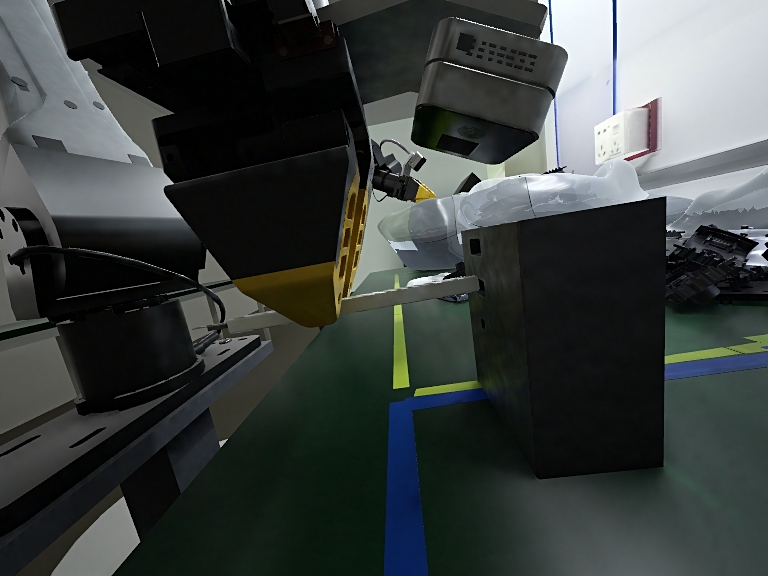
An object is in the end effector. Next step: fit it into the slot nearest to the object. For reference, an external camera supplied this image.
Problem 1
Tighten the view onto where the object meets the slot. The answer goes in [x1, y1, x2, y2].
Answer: [400, 170, 570, 340]
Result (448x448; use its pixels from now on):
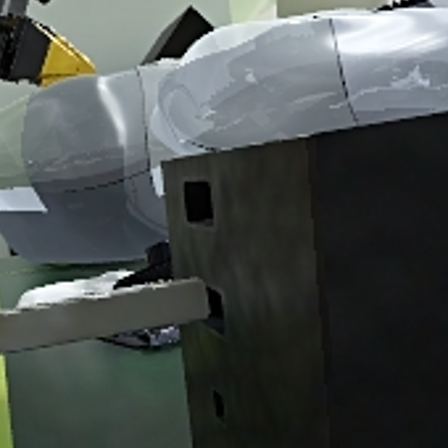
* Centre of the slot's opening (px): (208, 307)
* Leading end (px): (197, 296)
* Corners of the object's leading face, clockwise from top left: (183, 277), (206, 276), (214, 318), (189, 314)
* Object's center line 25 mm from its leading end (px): (54, 321)
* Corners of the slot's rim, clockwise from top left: (193, 280), (221, 293), (225, 337), (197, 319)
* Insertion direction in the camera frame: [0.99, -0.15, -0.07]
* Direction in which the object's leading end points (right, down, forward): [0.98, -0.18, -0.08]
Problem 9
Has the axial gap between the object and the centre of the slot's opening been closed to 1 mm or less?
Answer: No
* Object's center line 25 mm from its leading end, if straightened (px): (54, 318)
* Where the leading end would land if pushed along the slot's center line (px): (213, 294)
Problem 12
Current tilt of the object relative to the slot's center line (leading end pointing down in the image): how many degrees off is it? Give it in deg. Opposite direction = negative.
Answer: -1
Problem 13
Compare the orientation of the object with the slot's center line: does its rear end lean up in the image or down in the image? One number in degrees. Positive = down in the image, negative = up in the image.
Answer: 1
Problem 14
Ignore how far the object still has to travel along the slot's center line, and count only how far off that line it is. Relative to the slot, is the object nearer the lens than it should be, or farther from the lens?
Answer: Nearer
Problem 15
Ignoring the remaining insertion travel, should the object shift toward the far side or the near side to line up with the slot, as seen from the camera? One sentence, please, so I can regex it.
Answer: It should shift toward the far side.
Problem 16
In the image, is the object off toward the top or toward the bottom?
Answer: Top
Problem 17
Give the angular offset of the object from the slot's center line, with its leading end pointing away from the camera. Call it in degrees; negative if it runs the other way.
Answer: -1
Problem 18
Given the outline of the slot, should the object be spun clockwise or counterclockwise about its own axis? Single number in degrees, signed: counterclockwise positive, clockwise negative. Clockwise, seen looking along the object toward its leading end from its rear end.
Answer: -8
